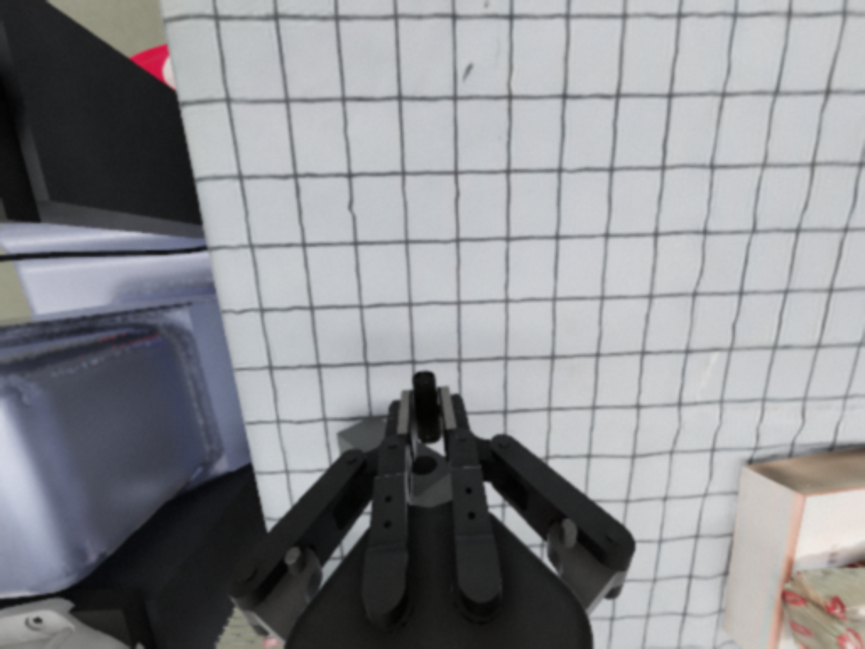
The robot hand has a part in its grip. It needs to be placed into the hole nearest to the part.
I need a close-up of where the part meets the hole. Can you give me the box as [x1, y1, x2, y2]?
[250, 300, 450, 500]
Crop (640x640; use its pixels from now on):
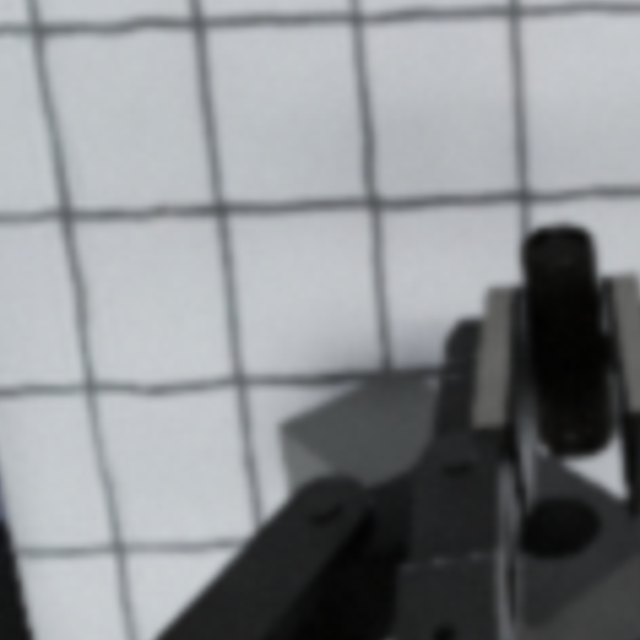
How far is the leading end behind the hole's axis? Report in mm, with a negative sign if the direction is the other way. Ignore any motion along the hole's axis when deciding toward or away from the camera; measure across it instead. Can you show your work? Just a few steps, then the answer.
Leading end at (577, 430), hole at (554, 526)
Gap along the axis ≈ 16.0 mm
Pushed straight in, it lands at (583, 502)
Its miss has a component of 20.8 px away from the viewer
Scale that way ≈ 3.27 px/mm
Offset = 20.8 / 3.27 = 6.4 mm
Final answer: +6.4
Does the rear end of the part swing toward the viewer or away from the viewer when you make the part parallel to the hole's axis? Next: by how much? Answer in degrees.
10° away
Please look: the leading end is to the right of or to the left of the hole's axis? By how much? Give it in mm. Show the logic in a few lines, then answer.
Leading end at (577, 430), hole at (554, 526)
Gap along the axis ≈ 16.0 mm
Pushed straight in, it lands at (583, 502)
Its miss has a component of 31.0 px to the right
Scale that way ≈ 5.05 px/mm
Offset = 31.0 / 5.05 = 6.1 mm
Final answer: 6.1 mm right
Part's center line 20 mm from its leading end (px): (568, 348)
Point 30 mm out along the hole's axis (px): (541, 386)
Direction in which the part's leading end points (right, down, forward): [0.08, 0.92, 0.38]
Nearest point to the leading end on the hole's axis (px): (547, 453)
